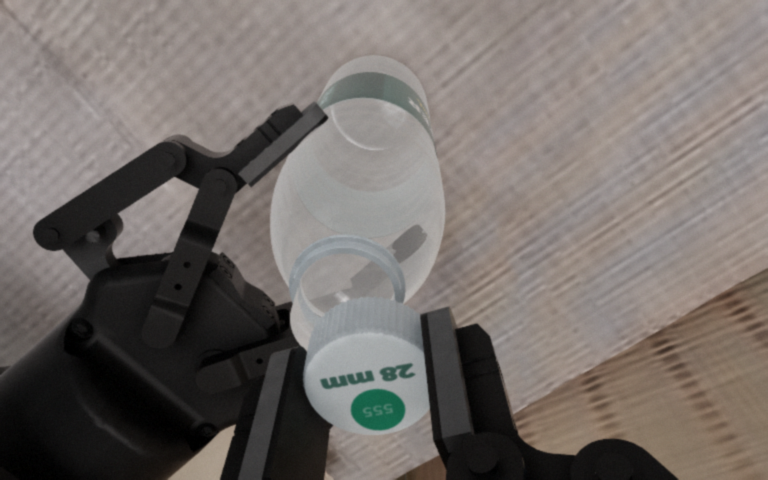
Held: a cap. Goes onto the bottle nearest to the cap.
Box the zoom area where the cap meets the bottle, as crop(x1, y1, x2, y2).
crop(240, 190, 500, 450)
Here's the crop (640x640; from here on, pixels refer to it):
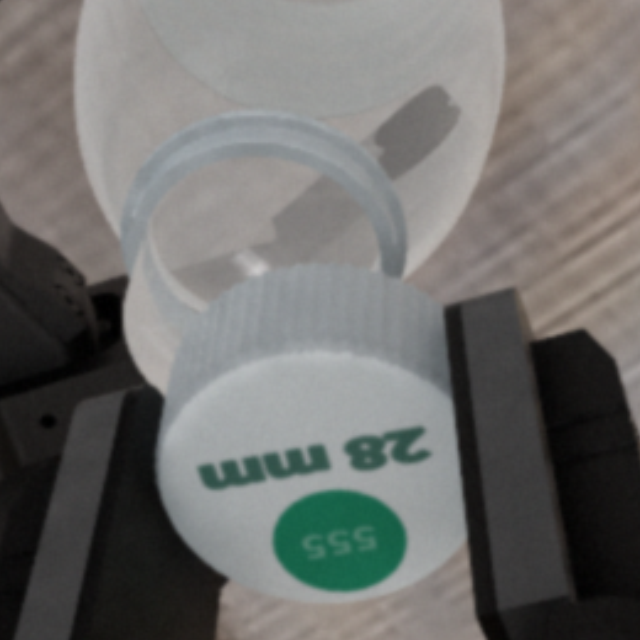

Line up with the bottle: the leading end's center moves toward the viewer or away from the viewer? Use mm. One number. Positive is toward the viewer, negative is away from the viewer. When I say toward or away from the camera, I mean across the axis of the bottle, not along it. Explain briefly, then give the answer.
Leading end at (326, 393), bottle at (251, 327)
Gap along the axis ≈ 5.6 mm
Pushed straight on, it lands at (329, 359)
Its miss has a component of 23.5 px away from the viewer
Scale that way ≈ 8.11 px/mm
Offset = 23.5 / 8.11 = 2.9 mm
=> 2.9

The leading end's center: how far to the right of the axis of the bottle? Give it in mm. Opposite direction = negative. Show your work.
Leading end at (326, 393), bottle at (251, 327)
Gap along the axis ≈ 5.6 mm
Pushed straight on, it lands at (329, 359)
Its miss has a component of 81.4 px to the right
Scale that way ≈ 9.84 px/mm
Offset = 81.4 / 9.84 = 8.3 mm
=> 8.3

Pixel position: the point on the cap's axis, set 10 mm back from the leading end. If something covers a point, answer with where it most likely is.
(322, 461)

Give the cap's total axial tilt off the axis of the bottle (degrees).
1°
